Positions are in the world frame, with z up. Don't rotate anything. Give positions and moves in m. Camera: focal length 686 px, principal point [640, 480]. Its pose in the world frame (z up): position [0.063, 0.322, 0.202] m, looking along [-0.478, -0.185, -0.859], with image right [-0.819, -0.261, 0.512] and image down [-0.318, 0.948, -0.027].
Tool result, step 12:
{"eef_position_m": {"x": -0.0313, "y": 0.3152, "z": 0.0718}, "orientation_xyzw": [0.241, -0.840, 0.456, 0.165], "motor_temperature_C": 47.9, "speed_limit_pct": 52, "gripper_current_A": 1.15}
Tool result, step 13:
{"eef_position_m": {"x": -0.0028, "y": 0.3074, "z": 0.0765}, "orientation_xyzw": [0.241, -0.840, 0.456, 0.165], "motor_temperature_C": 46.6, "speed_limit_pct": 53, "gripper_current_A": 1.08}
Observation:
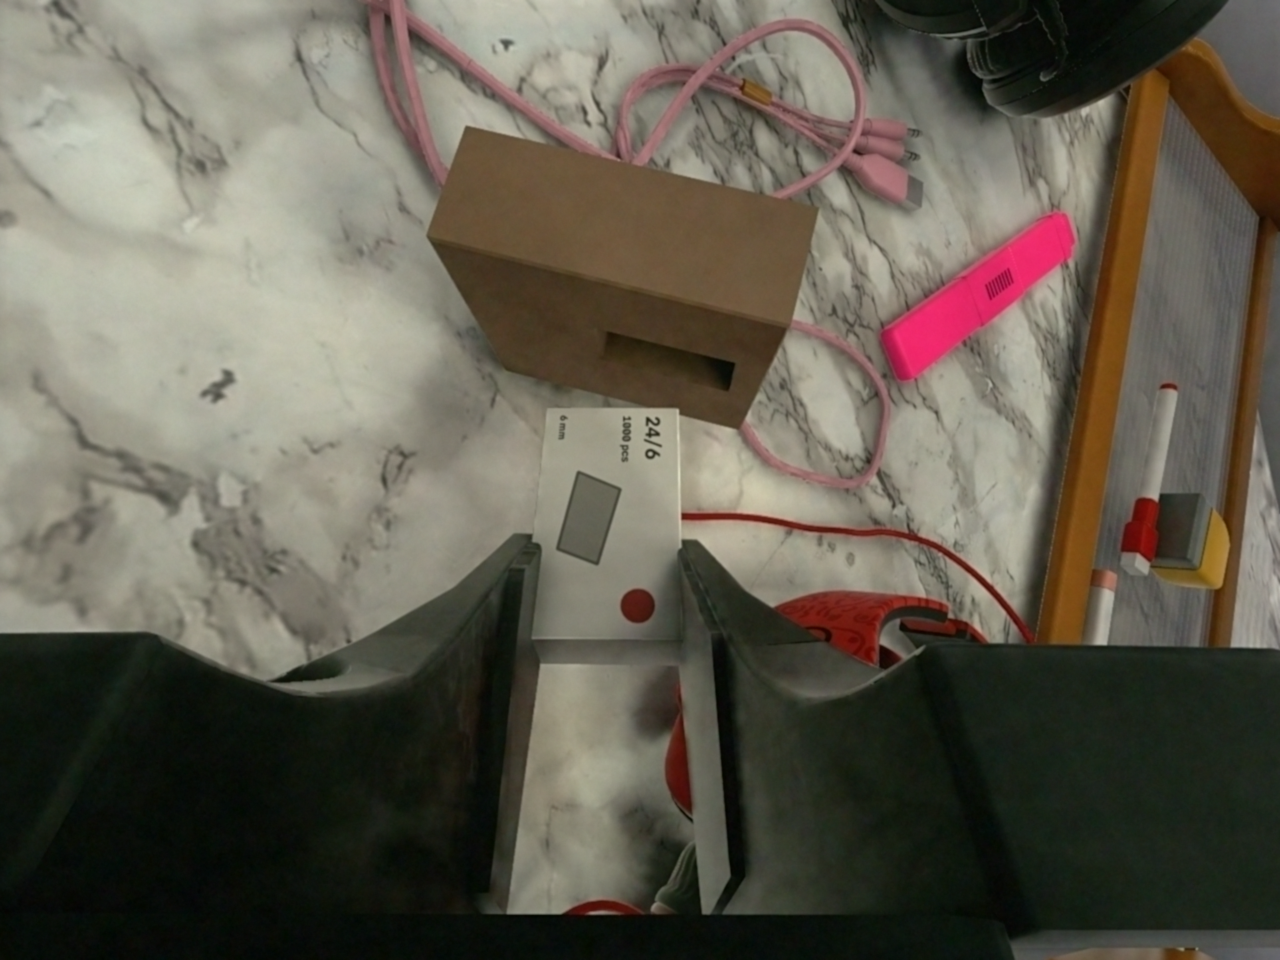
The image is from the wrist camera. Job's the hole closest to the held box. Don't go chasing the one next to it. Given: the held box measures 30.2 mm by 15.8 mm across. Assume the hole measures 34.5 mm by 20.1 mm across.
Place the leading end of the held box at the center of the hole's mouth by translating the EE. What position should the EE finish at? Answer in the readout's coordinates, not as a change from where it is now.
{"x": -0.0099, "y": 0.2875, "z": 0.0789}

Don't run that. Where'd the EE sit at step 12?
{"x": -0.0313, "y": 0.3152, "z": 0.0718}

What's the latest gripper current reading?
1.08 A
